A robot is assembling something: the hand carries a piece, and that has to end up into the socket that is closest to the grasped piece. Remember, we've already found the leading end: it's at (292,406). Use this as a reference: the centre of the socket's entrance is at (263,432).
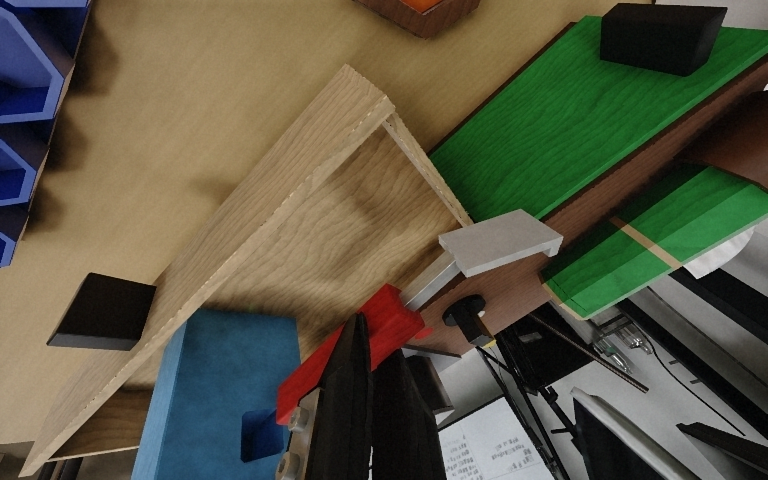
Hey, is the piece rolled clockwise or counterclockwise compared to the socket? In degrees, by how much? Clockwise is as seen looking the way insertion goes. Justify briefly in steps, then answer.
Across its leading end, its midline runs from (291,426) to (292,387)
Matched to the socket, that would run from (294,426) to (290,387)
So it's rolled about 9° clockwise
Answer: Clockwise, 9°
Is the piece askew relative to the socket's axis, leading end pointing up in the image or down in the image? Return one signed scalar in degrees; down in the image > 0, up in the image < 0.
+5
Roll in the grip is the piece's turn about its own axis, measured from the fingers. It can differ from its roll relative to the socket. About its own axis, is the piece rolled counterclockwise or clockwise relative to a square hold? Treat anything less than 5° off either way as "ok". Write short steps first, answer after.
Across its leading end, its midline runs from (291,426) to (292,387)
Square in the fingers, that would run from (288,426) to (295,388)
So it's rolled about 12° counterclockwise
Answer: Counterclockwise
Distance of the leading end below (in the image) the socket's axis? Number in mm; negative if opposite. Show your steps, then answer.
Leading end at (292,406), socket at (263,432)
Gap along the axis ≈ 23.8 mm
Pushed straight in, it lands at (269,426)
Its miss has a component of 8.0 px up in the image
Scale that way ≈ 2.3 px/mm
Offset = 8.0 / 2.3 = 3.5 mm
Answer: -3.5
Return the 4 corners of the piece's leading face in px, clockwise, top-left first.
(276,385), (307,389), (308,427), (273,426)
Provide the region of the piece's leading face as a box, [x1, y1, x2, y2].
[273, 385, 308, 427]
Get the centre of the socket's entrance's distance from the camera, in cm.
17.4 cm
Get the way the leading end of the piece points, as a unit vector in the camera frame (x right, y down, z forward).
[-0.67, 0.69, 0.26]
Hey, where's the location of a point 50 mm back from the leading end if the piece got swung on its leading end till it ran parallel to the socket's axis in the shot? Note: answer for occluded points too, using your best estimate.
(351,353)
